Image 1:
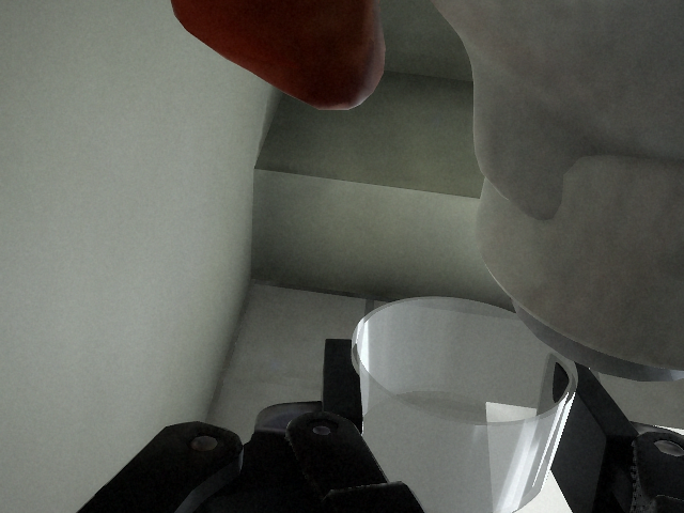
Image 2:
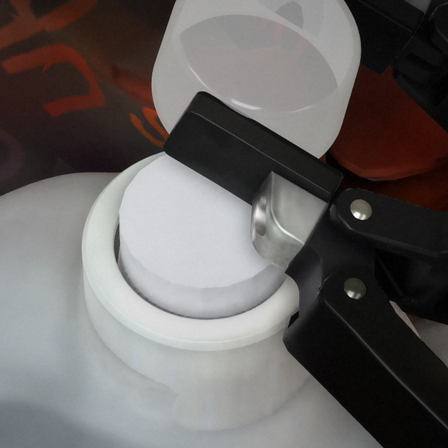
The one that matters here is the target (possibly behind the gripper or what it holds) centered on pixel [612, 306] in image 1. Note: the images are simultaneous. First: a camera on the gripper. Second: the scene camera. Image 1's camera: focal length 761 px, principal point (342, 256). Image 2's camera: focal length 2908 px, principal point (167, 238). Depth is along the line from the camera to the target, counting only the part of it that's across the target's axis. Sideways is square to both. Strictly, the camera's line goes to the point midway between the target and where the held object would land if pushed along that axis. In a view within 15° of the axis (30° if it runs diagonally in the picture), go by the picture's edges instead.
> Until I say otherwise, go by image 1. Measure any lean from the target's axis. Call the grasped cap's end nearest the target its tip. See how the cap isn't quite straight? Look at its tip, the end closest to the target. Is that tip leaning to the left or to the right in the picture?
Left

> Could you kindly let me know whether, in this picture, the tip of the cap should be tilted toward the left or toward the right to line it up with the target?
The tip should be tilted toward the right.

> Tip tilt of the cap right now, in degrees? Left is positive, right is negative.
+5°

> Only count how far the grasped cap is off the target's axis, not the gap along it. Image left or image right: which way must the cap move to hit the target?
Image right

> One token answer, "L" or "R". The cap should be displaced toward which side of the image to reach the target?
R

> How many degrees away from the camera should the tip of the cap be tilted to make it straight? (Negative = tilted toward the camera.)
-9°
